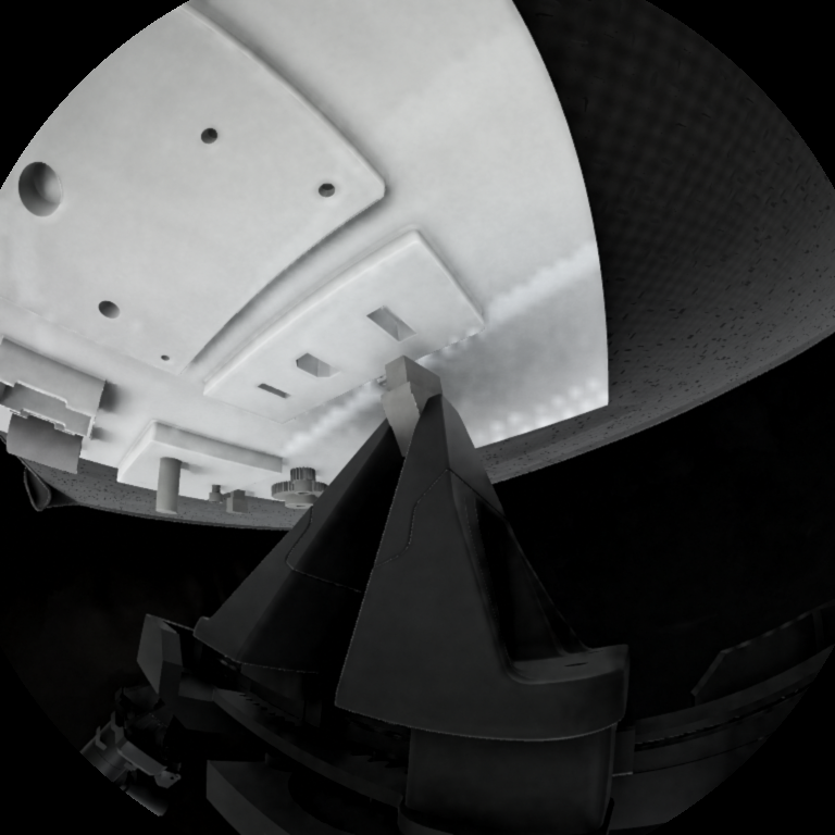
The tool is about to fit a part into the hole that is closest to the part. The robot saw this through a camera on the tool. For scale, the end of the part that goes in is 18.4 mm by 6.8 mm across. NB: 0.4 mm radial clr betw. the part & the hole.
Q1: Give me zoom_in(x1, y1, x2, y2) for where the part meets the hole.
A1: zoom_in(330, 250, 510, 430)
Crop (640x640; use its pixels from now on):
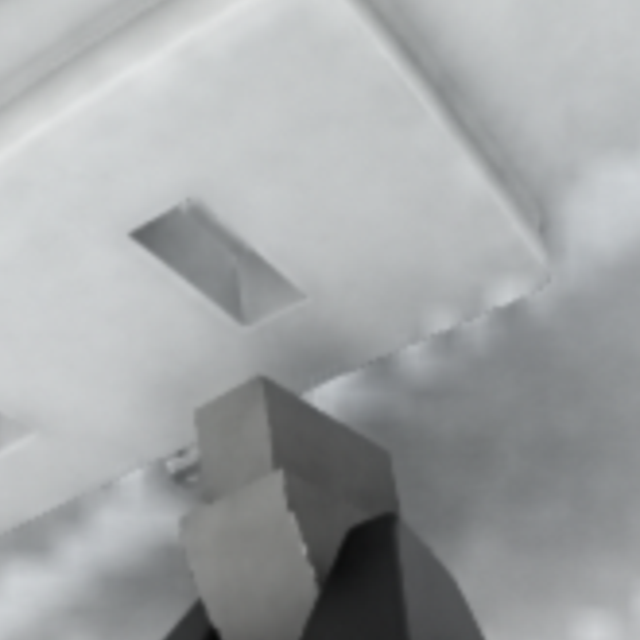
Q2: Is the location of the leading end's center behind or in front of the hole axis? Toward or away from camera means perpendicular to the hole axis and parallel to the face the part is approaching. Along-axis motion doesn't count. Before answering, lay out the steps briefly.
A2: Leading end at (296, 432), hole at (222, 268)
Gap along the axis ≈ 21.7 mm
Pushed straight in, it lands at (267, 236)
Its miss has a component of 25.5 px toward the viewer
Scale that way ≈ 6.83 px/mm
Offset = 25.5 / 6.83 = 3.7 mm
So: in front
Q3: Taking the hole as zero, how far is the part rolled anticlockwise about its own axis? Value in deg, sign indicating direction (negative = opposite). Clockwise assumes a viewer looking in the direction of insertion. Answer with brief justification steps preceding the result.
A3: Across its leading end, its midline runs from (264, 448) to (329, 415)
Matched to the hole, that would run from (262, 446) to (331, 417)
So it's rolled about 5° anticlockwise
So: 5
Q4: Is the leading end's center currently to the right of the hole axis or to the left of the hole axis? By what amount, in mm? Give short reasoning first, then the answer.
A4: Leading end at (296, 432), hole at (222, 268)
Gap along the axis ≈ 21.7 mm
Pushed straight in, it lands at (267, 236)
Its miss has a component of 49.3 px to the right
Scale that way ≈ 10.65 px/mm
Offset = 49.3 / 10.65 = 4.6 mm
So: right, 4.6 mm
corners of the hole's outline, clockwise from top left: (126, 235), (193, 197), (308, 300), (246, 330)
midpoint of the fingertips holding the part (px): (339, 566)
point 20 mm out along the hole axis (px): (243, 445)
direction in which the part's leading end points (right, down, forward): [-0.14, -0.92, 0.38]
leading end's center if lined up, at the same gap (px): (245, 462)
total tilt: 1°
